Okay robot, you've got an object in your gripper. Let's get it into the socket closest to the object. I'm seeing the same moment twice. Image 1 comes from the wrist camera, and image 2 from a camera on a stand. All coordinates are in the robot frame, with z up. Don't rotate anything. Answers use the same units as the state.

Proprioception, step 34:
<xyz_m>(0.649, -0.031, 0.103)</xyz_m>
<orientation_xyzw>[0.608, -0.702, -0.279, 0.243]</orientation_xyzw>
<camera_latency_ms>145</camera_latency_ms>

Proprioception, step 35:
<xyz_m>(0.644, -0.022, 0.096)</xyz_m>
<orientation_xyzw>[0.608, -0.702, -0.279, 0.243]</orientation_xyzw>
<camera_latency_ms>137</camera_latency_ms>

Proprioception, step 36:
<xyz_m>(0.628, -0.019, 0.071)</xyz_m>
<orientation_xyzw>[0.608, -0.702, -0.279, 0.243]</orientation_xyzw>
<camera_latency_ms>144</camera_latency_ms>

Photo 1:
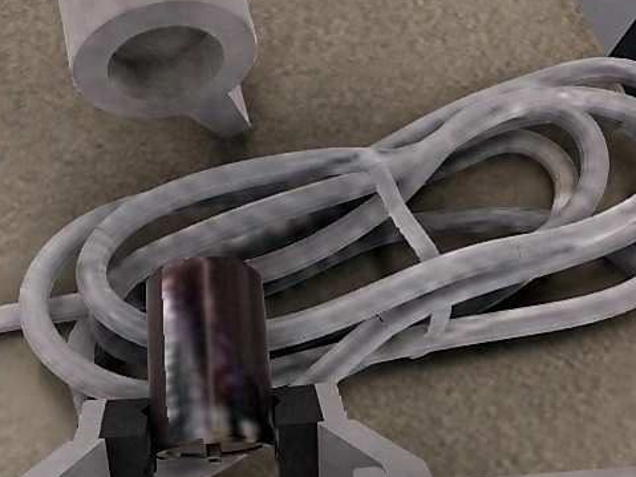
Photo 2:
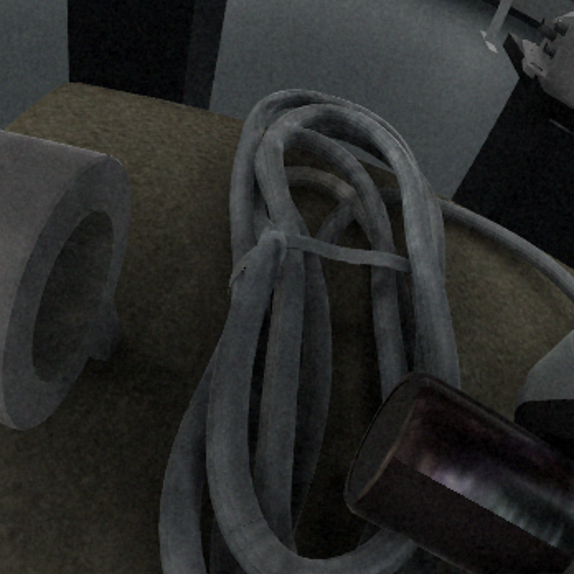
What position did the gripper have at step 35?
(0.644, -0.022, 0.096)
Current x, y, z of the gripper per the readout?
(0.628, -0.019, 0.071)
